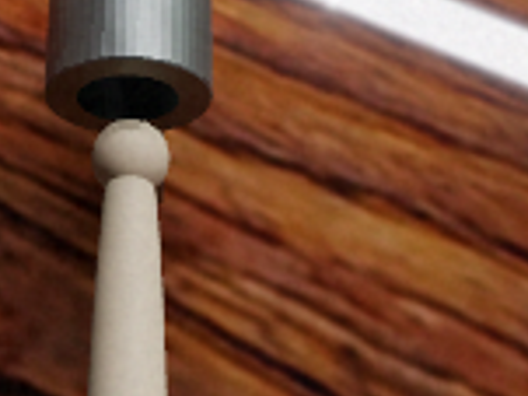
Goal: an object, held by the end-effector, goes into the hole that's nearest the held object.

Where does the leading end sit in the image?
[130, 124]
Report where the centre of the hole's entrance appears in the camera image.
[127, 99]
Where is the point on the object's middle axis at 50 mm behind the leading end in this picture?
[127, 351]
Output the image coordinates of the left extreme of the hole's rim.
[76, 98]
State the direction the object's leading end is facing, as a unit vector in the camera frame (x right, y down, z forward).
[0.04, -0.88, 0.47]
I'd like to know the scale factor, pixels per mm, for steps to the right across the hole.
4.7
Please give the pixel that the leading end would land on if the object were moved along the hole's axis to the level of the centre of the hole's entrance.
[131, 104]
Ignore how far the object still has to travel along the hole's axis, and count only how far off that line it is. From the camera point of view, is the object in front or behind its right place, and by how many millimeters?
Behind, 2.5 mm
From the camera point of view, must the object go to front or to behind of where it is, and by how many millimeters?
To front, 2.5 mm
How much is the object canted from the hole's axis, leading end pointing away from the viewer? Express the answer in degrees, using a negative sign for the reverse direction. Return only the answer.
5
